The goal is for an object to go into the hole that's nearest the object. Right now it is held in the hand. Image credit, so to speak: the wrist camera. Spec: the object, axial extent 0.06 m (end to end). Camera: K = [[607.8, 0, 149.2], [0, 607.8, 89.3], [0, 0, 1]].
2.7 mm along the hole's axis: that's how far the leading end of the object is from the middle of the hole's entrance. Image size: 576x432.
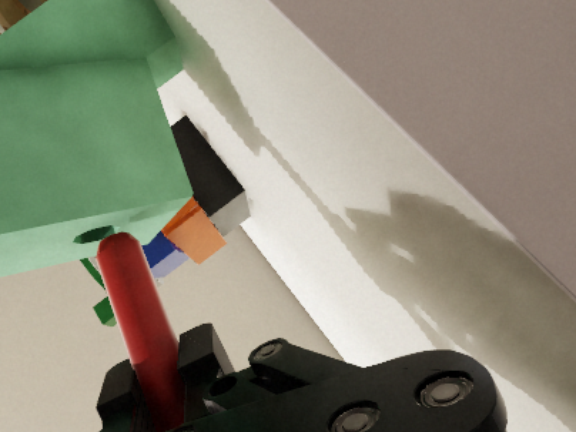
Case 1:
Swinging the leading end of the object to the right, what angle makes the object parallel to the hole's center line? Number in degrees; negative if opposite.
4
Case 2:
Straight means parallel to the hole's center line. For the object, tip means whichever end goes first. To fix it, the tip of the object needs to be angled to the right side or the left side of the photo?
It needs to be angled to the right side.
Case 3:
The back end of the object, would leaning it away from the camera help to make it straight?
Yes
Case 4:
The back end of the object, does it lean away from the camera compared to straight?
No
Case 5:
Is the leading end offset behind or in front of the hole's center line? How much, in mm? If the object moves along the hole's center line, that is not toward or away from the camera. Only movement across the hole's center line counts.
in front, 2.7 mm
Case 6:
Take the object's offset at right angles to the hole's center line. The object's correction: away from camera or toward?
Away from the camera.
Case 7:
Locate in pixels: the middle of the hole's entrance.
[96, 234]
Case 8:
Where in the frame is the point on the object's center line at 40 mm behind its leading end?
[179, 422]
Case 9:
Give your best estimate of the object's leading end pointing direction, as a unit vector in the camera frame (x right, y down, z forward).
[-0.36, -0.80, 0.48]
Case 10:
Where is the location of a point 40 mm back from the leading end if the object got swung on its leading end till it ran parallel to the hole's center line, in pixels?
[165, 427]
